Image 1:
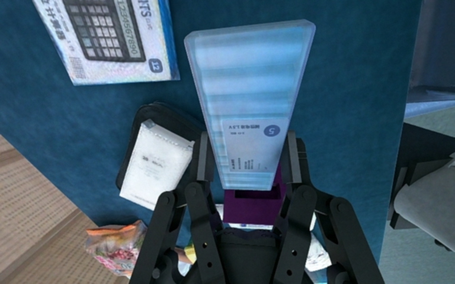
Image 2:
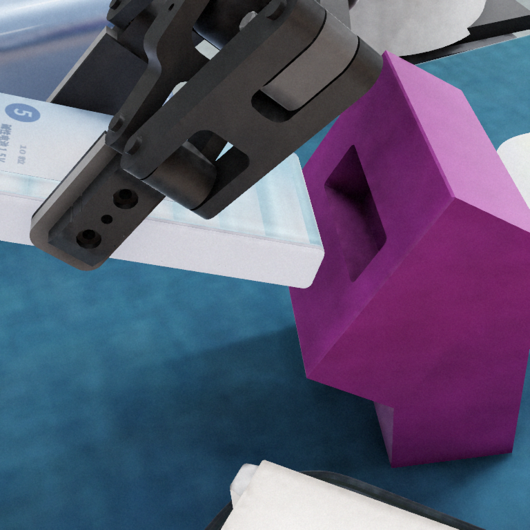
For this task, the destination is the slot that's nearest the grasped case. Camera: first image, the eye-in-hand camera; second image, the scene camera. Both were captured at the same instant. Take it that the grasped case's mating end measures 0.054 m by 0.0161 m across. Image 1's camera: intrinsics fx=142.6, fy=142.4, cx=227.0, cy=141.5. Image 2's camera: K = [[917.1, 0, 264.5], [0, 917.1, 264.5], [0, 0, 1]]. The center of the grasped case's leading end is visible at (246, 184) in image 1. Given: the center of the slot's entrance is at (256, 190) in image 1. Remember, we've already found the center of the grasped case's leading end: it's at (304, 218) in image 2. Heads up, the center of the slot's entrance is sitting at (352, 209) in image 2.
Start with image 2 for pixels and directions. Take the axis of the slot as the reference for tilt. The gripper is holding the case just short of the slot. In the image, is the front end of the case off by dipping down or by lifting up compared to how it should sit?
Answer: up
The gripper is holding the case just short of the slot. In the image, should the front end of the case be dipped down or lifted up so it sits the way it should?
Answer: down
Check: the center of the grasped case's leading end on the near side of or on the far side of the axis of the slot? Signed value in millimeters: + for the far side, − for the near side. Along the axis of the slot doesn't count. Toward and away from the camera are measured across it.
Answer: -10.9
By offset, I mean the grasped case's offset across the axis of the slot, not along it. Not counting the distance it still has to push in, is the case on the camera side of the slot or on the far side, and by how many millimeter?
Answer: On the camera side, 10.9 mm.
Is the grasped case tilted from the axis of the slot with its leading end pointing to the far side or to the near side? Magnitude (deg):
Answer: 5° to the near side
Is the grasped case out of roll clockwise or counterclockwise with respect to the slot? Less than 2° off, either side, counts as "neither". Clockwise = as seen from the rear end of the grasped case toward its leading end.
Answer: neither
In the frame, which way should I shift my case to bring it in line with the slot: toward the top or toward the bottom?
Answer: top
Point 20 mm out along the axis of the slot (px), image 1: (258, 186)
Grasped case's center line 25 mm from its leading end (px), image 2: (230, 204)
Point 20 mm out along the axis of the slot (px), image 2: (303, 187)
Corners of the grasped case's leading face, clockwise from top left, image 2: (299, 152), (328, 252), (310, 291), (285, 188)
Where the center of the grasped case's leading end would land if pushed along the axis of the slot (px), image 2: (355, 240)
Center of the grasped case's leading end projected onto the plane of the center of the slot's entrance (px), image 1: (245, 187)
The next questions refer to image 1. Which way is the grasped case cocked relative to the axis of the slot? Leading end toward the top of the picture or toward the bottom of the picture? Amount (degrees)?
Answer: 13° down
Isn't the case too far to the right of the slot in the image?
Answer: No
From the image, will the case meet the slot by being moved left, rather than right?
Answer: No
